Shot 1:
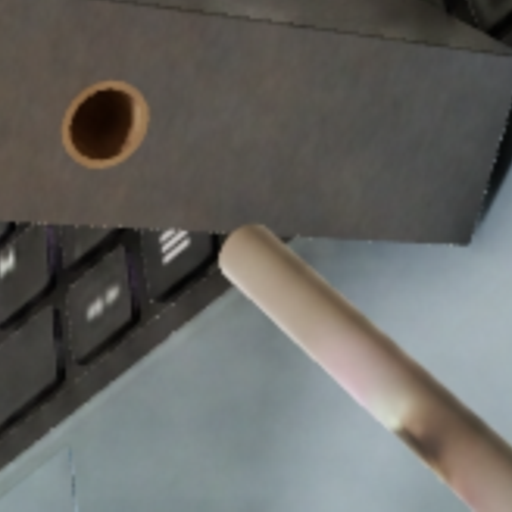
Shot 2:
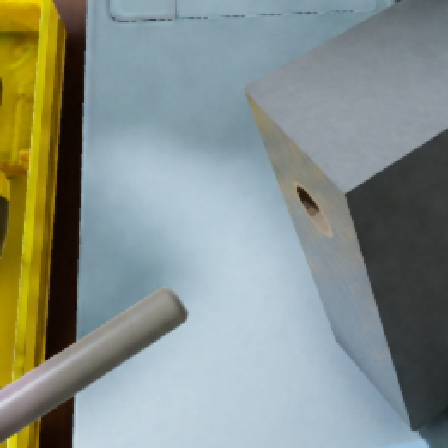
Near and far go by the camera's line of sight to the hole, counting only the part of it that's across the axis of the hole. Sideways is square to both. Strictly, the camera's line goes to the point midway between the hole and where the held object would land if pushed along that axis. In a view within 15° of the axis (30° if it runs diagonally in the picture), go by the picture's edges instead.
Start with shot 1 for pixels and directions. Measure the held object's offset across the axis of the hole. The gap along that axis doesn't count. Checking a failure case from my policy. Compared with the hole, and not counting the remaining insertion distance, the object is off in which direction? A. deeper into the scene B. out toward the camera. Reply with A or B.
A
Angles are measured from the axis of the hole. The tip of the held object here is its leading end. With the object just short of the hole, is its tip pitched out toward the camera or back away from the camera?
Out toward the camera
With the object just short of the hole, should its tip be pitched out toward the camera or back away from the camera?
Back away from the camera
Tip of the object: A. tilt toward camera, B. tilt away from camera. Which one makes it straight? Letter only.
B
